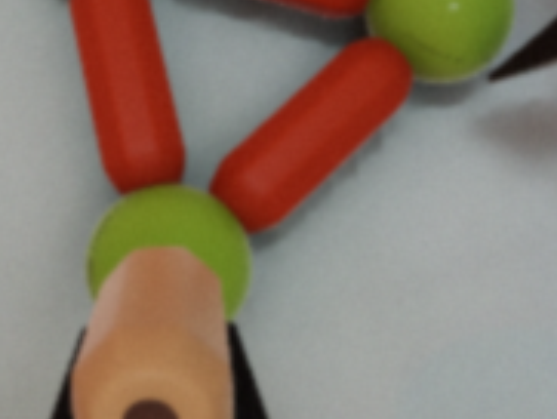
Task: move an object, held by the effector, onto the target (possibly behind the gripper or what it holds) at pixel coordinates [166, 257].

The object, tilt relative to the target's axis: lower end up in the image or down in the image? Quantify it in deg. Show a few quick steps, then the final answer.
Lower end at (167, 252)
50 mm back along its center line: (157, 343)
If it were straight, that would be at (156, 205)
The difference has a component of 135.1 px down in the image
At about 7.58 px/mm, that's 135.1 / 7.58 = 17.8 mm
Its rear end leans asin(17.8 / 50) = 21° that way, so its lower end points up in the image
Final answer: 21 deg up
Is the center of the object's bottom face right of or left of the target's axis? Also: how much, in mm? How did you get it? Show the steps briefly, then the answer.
Lower end at (167, 252), target at (166, 257)
Gap along the axis ≈ 8.2 mm
Pushed straight on, it lands at (168, 258)
Its miss has a component of 2.2 px right
Scale that way ≈ 5.29 px/mm
Offset = 2.2 / 5.29 = 0.4 mm
Final answer: 0.4 mm right
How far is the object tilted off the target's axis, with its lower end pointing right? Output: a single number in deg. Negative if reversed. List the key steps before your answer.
Lower end at (167, 252)
50 mm back along its center line: (157, 343)
If it were straight, that would be at (156, 205)
The difference has a component of 1.0 px right
At about 7.69 px/mm, that's 1.0 / 7.69 = 0.1 mm
Its rear end leans asin(0.1 / 50) = 0° that way
Final answer: 0
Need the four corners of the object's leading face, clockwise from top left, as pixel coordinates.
(161, 173), (247, 247), (172, 328), (87, 257)
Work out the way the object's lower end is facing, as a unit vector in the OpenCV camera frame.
[0.03, 0.00, 1.00]
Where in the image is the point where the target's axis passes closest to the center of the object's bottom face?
(164, 251)
